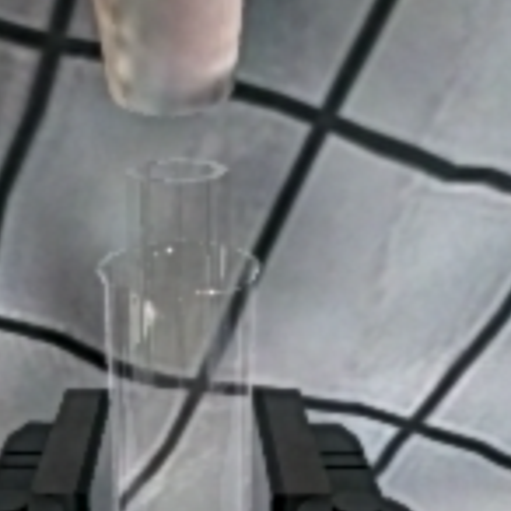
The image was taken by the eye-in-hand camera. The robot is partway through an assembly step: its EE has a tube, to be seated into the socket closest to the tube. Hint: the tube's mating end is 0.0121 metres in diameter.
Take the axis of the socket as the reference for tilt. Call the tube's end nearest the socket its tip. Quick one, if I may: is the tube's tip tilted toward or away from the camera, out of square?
Away
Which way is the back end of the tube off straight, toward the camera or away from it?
Toward the camera, by 17°.
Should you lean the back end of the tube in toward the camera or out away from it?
away
